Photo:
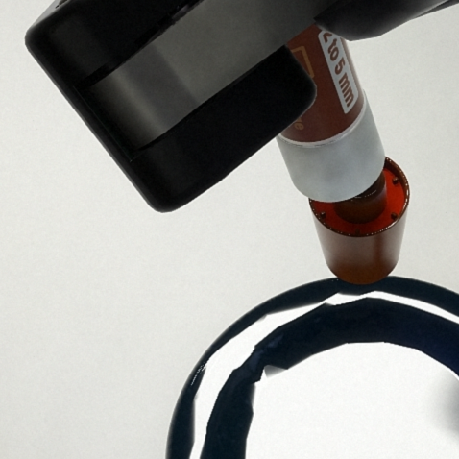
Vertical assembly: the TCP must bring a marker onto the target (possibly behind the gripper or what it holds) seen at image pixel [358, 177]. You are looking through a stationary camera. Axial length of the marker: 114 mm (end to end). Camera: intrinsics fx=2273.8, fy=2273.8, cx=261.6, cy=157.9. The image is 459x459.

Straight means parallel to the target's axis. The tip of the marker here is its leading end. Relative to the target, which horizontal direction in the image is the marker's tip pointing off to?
Right
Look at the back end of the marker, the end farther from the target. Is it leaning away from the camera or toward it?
Away
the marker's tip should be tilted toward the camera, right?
no
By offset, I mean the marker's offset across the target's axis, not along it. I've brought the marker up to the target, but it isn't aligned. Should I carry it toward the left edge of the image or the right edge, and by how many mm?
The right edge, 3.6 mm
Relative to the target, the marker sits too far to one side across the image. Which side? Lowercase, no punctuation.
left
